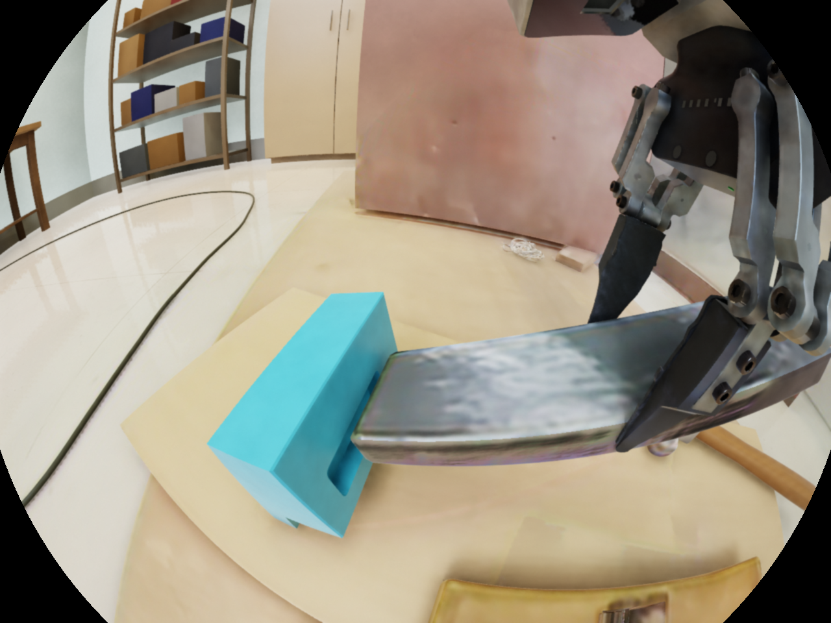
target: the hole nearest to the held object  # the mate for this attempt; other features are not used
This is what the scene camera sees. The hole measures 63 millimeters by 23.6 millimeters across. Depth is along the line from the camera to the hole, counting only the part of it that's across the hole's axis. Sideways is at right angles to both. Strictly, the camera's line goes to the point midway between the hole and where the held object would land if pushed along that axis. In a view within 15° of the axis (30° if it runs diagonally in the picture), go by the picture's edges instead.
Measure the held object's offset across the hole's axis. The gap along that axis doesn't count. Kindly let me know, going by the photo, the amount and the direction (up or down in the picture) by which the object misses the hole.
Up, 14.2 mm
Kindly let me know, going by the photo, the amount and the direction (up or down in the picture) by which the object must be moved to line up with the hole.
Down, 14.2 mm
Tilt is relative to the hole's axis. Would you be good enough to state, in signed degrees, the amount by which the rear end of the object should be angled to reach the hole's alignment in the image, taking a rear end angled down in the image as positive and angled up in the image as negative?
+6°
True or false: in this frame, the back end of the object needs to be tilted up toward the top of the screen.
False
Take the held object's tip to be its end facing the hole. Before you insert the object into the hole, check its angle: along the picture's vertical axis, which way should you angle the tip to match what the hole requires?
Up
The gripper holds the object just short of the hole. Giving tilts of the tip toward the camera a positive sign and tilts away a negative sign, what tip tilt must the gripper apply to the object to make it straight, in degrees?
+9°
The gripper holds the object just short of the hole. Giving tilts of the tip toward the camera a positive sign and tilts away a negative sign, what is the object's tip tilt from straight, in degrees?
-9°
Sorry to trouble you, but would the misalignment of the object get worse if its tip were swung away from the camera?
Yes
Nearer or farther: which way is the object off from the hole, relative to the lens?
Farther
